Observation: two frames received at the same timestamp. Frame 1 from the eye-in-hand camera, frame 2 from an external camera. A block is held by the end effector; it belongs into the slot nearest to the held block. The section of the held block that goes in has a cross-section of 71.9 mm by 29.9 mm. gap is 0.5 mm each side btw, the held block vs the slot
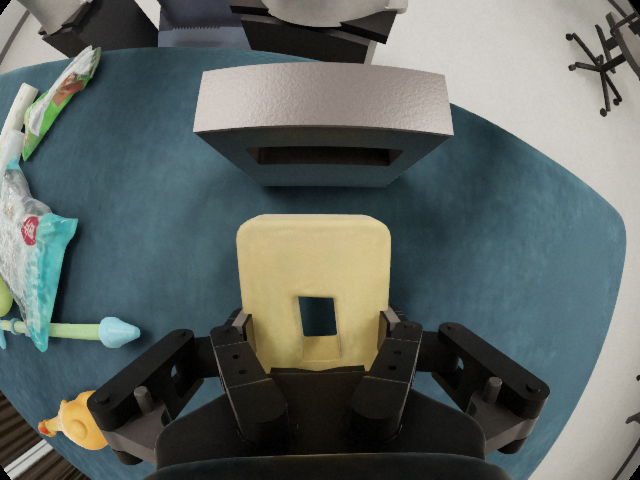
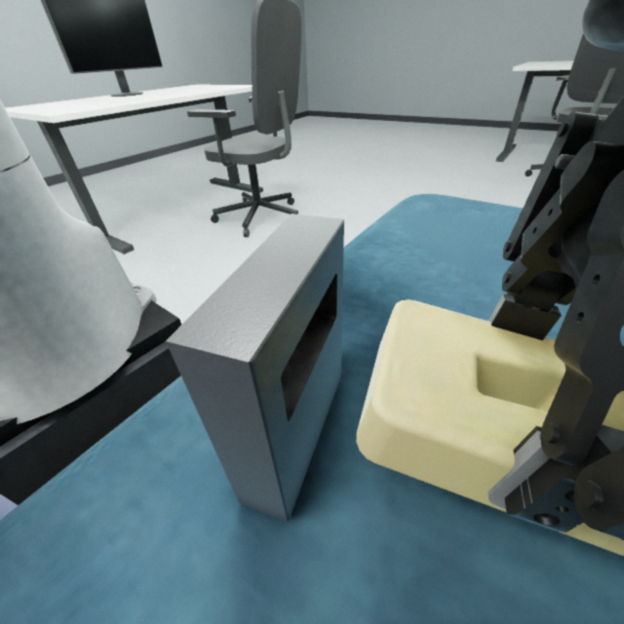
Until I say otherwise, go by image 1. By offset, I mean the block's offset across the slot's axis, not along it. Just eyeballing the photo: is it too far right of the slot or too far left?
It's too far left.

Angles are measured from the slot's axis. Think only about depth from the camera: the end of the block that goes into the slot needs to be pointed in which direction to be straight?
Away from the camera

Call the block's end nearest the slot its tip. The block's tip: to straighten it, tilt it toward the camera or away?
Away, by 9°.

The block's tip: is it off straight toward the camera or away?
Toward, by 9°.

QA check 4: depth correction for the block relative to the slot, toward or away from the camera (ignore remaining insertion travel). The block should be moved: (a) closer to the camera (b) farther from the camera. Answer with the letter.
a

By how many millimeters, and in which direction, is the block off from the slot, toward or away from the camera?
2.6 mm away from the camera

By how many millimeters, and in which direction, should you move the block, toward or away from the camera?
2.6 mm toward the camera
